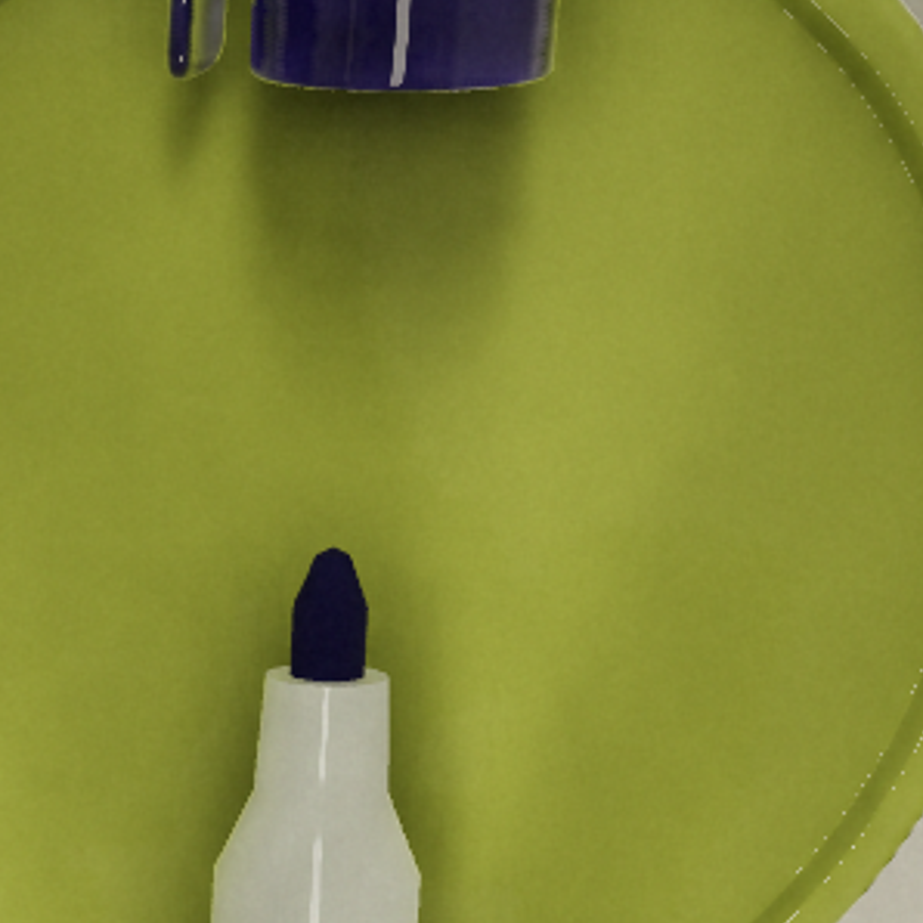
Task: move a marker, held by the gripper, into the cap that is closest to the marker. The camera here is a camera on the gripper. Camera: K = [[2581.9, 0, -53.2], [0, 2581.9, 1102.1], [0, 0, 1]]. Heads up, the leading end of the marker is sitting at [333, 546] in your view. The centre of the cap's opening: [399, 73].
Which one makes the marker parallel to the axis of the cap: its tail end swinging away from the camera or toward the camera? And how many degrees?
Away, 8.1°

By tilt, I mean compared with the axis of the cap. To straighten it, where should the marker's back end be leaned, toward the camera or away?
It should be leaned away from the camera.

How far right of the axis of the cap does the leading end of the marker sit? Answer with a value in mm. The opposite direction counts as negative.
-2.1

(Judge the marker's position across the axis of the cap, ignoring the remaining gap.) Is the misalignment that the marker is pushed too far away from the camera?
Yes

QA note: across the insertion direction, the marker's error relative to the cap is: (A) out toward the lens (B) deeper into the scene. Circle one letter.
B
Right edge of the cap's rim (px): [529, 74]
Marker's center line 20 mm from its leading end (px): [316, 880]
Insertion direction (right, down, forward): [-0.02, -0.88, -0.47]
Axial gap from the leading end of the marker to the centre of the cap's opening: 26.1 mm
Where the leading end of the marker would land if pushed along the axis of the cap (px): [360, 65]
